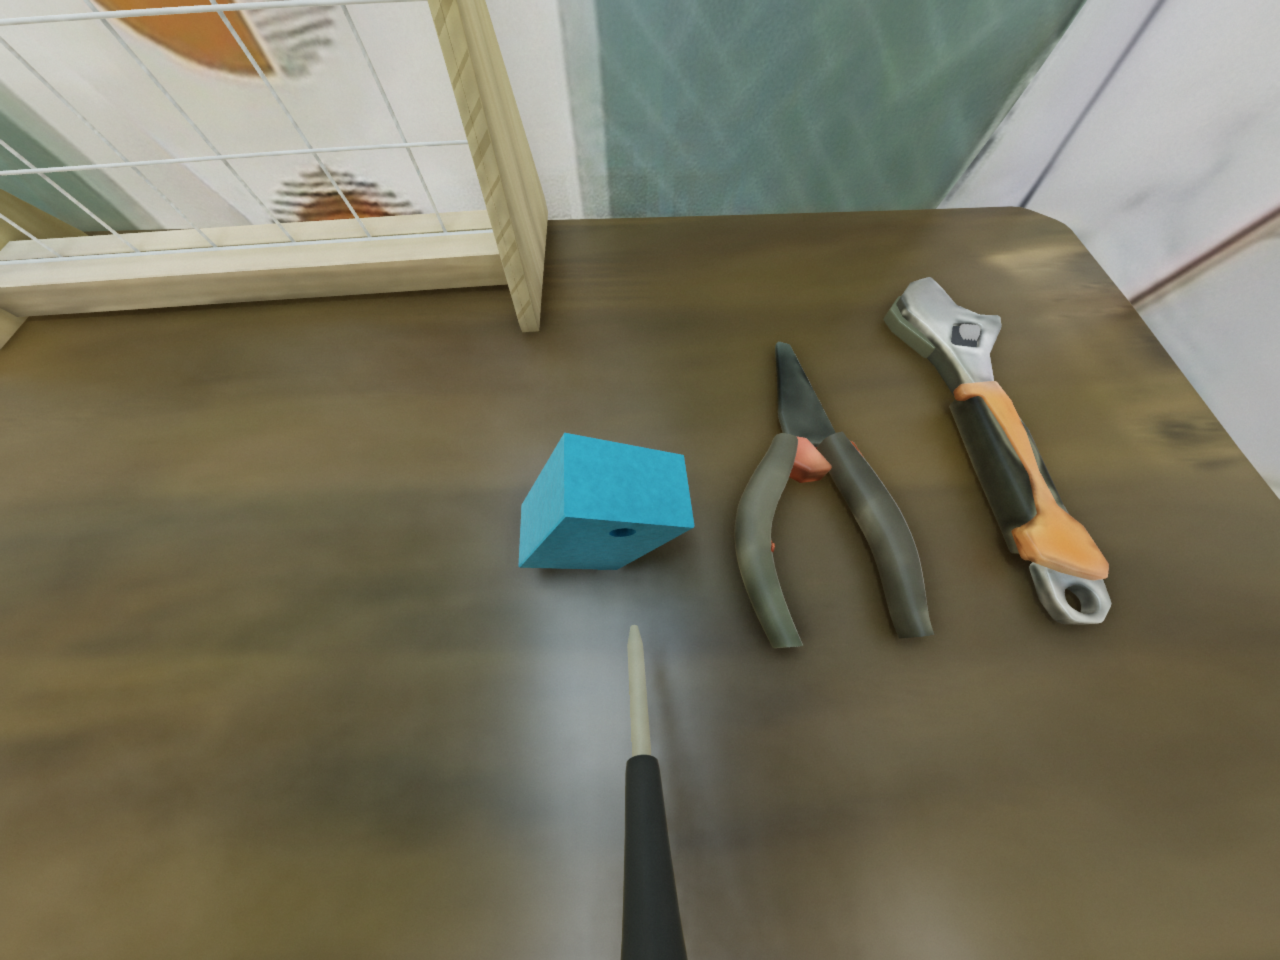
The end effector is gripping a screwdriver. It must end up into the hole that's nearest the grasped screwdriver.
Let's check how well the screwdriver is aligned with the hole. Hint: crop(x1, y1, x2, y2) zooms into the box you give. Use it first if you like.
crop(470, 460, 770, 760)
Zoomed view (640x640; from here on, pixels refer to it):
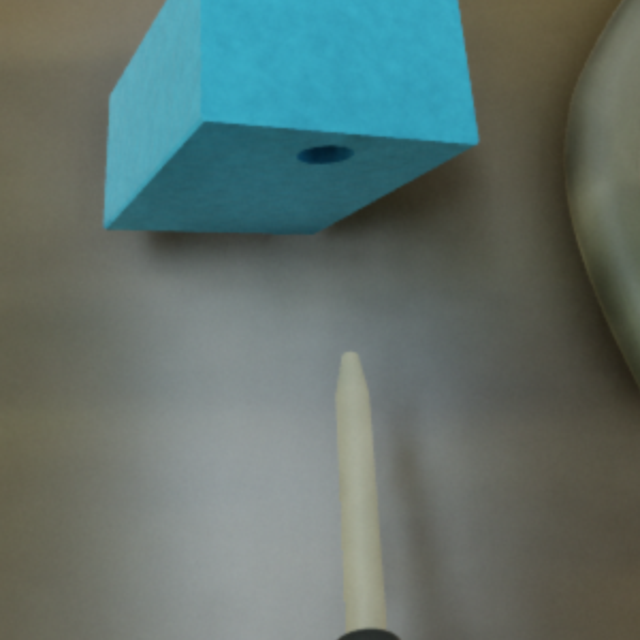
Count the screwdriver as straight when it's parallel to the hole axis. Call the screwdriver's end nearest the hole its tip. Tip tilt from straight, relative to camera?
26° away from the camera.
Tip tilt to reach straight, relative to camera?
26° toward the camera.
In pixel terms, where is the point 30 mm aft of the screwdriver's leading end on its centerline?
(364,593)
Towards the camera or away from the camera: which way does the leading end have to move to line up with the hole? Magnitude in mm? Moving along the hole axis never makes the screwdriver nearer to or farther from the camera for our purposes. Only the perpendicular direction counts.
towards, 4 mm
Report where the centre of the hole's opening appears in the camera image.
(325,155)
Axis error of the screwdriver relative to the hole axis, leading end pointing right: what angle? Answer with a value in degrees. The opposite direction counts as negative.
1
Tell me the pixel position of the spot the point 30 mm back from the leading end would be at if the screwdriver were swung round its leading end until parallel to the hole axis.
(368,601)
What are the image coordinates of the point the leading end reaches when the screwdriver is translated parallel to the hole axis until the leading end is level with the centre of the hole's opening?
(336,161)
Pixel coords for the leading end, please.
(350,355)
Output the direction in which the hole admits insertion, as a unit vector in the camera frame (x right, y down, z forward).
[-0.08, -0.90, 0.42]
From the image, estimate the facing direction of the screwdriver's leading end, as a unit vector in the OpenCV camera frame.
[-0.07, -0.63, 0.77]
